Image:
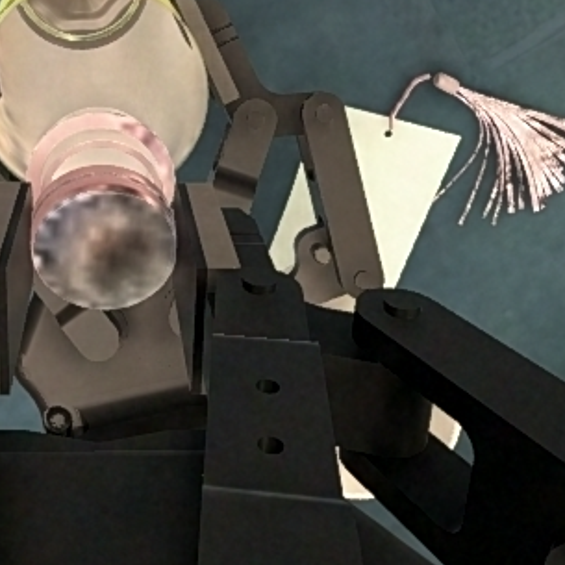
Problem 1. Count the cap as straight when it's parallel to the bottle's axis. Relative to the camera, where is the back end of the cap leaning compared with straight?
Away from the camera
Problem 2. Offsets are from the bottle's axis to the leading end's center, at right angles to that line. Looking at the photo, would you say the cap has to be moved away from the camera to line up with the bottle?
No
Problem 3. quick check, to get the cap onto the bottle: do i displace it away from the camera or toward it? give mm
toward the camera, 3.9 mm
